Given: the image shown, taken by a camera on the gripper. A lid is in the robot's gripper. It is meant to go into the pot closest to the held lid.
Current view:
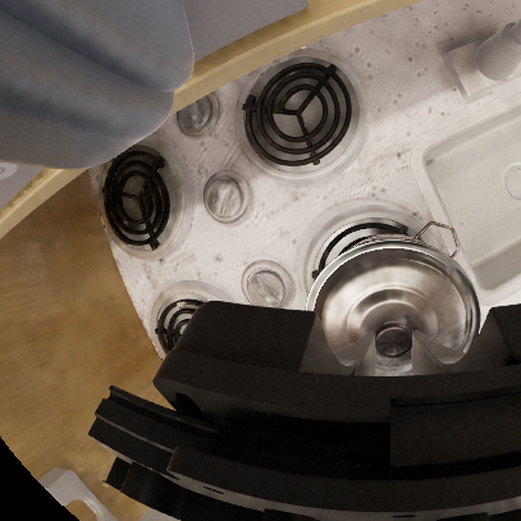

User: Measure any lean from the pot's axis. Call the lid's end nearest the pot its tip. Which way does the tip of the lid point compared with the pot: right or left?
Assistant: Right

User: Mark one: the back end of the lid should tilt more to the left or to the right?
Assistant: right

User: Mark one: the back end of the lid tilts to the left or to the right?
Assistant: left

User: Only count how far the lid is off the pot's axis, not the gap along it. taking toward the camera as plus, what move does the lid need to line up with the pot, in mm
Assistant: -15.7 mm

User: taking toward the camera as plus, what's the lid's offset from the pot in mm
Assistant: +15.7 mm

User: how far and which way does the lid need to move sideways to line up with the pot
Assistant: 2.7 mm right
